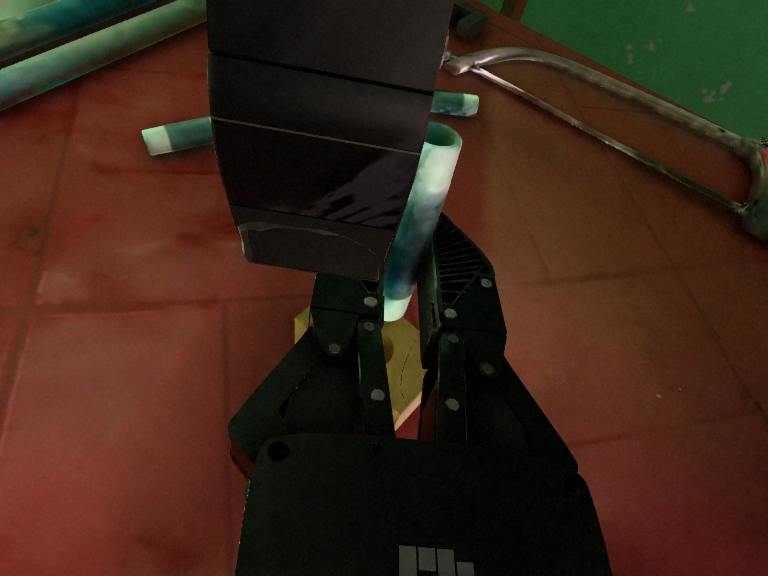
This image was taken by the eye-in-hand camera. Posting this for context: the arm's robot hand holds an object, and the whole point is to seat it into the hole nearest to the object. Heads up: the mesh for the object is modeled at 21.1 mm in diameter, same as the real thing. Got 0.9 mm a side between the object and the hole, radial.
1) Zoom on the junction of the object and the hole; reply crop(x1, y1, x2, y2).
crop(240, 170, 510, 440)
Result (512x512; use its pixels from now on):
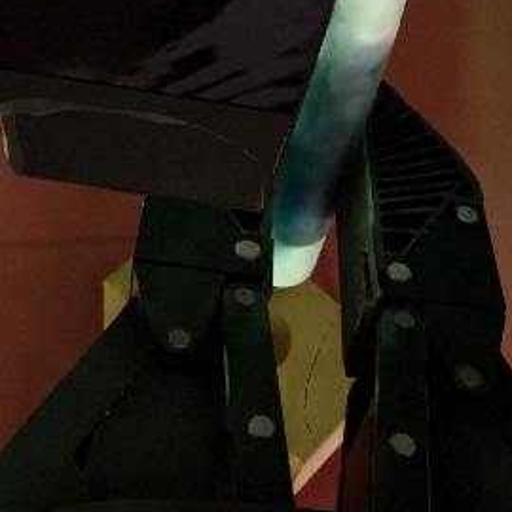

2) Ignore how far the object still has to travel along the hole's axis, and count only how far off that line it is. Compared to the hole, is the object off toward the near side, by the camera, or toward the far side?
Toward the far side, 6.4 mm.

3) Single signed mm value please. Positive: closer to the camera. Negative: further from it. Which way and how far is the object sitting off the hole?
-6.4

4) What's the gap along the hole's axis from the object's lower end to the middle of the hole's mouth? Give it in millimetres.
33.7 mm

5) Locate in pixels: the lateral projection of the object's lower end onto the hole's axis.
(270, 279)

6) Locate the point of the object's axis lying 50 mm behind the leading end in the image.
(319, 110)

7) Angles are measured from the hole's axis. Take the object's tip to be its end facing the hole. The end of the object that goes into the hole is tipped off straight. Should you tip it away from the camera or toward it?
away

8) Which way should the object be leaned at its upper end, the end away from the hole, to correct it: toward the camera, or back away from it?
Toward the camera

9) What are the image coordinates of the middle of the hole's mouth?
(252, 337)

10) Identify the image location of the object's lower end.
(276, 258)

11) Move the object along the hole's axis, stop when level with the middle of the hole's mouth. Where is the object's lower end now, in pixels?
(257, 318)

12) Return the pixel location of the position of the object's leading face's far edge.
(284, 232)

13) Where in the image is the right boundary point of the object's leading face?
(313, 269)

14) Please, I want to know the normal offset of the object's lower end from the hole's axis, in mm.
6.4 mm
